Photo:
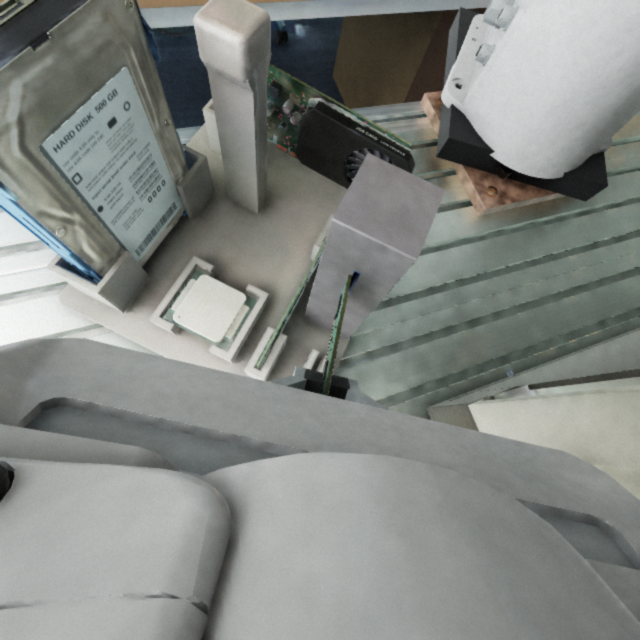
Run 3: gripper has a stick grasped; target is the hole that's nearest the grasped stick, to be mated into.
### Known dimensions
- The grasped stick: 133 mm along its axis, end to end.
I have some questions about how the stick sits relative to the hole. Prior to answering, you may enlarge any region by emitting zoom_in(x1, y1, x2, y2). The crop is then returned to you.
zoom_in(190, 160, 410, 380)
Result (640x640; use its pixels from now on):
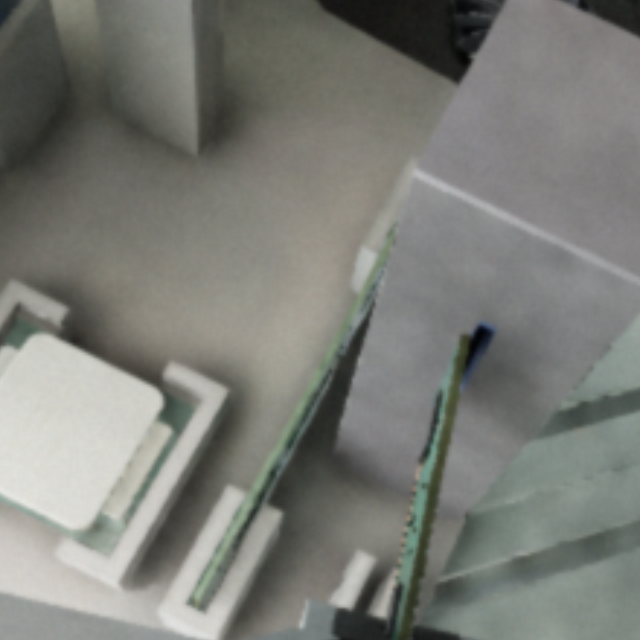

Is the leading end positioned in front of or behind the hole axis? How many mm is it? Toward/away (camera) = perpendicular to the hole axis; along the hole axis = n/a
in front, 3 mm

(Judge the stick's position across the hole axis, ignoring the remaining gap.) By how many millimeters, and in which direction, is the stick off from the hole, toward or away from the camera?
3 mm toward the camera
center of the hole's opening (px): (465, 364)
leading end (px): (449, 370)
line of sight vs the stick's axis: 64 deg
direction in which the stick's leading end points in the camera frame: [0.21, -0.92, 0.34]
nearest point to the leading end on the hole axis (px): (457, 381)
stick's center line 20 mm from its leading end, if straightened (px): (406, 460)
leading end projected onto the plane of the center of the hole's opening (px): (458, 353)
